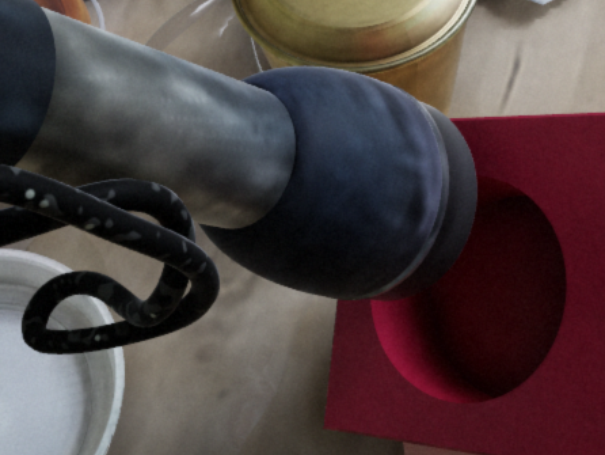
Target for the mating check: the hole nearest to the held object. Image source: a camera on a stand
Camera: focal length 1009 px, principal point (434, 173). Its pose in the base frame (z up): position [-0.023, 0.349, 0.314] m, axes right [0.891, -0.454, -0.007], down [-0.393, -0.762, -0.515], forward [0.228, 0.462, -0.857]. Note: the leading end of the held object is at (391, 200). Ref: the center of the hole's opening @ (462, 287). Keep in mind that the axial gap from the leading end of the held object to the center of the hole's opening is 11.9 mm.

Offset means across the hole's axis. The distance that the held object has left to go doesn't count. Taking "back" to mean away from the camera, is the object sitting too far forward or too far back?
too far back
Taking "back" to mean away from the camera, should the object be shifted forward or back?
forward
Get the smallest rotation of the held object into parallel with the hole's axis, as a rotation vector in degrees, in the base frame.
[0, 0, 0]
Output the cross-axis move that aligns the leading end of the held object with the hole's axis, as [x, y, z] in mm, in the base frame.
[-0.8, -20.5, -0.6]
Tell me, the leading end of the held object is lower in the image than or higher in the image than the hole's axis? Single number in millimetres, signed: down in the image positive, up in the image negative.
-14.4
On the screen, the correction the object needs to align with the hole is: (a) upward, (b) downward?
(b) downward
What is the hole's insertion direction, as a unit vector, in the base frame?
[0.59, 0.00, -0.81]
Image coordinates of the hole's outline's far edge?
(373, 264)
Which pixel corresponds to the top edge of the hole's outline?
(488, 176)
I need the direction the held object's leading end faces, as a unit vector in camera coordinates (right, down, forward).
[0.53, 0.18, 0.83]
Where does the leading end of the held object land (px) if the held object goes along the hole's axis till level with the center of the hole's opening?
(422, 208)
